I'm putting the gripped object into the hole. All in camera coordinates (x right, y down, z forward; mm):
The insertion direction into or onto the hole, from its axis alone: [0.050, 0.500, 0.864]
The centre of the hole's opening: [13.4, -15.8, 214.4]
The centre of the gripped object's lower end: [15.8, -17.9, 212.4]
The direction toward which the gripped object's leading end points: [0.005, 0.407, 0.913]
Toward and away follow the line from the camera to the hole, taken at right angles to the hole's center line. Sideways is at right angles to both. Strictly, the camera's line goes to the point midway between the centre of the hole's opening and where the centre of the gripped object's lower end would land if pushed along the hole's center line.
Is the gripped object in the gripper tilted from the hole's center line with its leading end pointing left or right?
left
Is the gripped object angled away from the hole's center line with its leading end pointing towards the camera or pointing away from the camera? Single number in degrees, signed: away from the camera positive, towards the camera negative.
6
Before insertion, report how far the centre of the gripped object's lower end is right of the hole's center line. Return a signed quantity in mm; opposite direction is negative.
3
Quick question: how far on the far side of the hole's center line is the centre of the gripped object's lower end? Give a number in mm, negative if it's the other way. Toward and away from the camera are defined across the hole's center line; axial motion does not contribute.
1
